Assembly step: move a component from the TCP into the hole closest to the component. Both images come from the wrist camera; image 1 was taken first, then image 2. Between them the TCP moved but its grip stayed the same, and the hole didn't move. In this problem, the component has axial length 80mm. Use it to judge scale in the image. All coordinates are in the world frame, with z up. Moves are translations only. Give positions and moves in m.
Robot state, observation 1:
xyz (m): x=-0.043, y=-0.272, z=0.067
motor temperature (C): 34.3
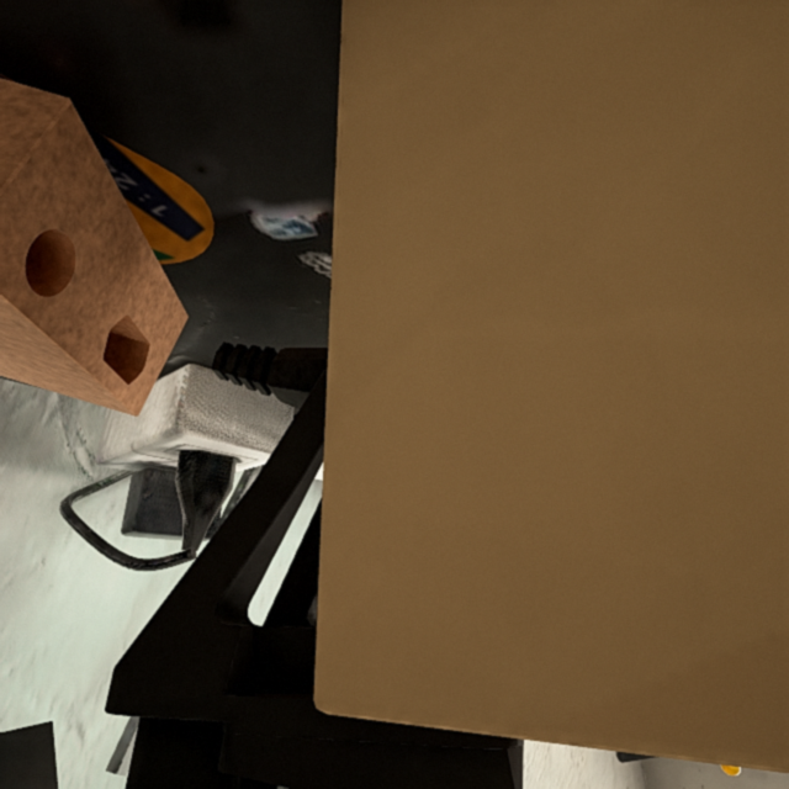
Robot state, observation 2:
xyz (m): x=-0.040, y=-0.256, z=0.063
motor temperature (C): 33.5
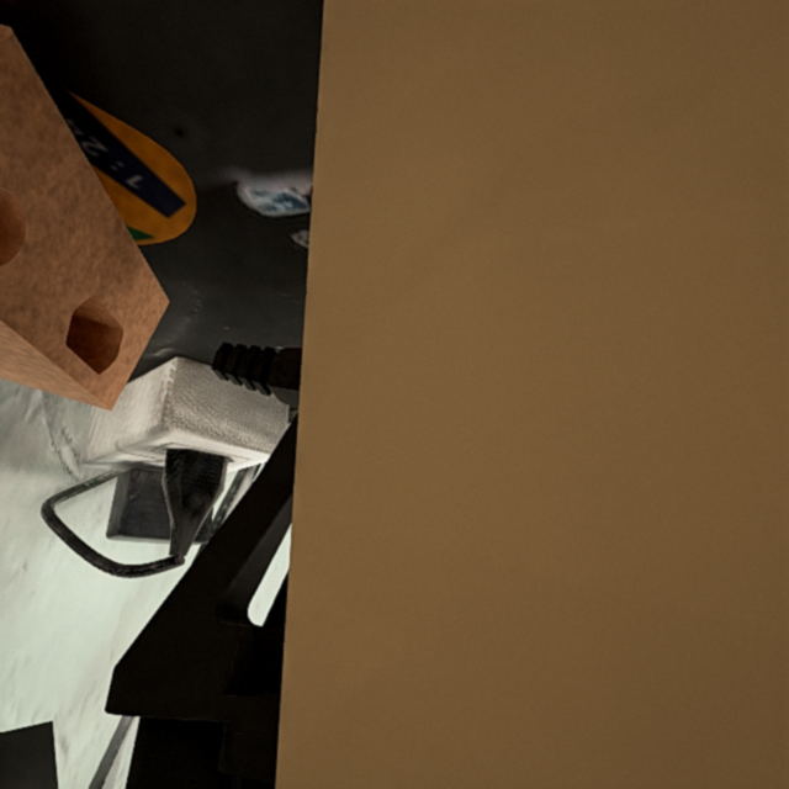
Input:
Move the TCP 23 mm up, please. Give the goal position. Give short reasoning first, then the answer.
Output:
Now at x=-0.040, y=-0.256, z=0.063
Move by x=0.000, y=0.000, z=0.023
x: -0.040 + 0.000 = -0.040
y: -0.256 + 0.000 = -0.256
z: 0.063 + 0.023 = 0.086
=> x=-0.040, y=-0.256, z=0.086
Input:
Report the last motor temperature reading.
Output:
33.5 C
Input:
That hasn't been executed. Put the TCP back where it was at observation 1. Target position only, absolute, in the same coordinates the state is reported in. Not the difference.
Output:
x=-0.043, y=-0.272, z=0.067
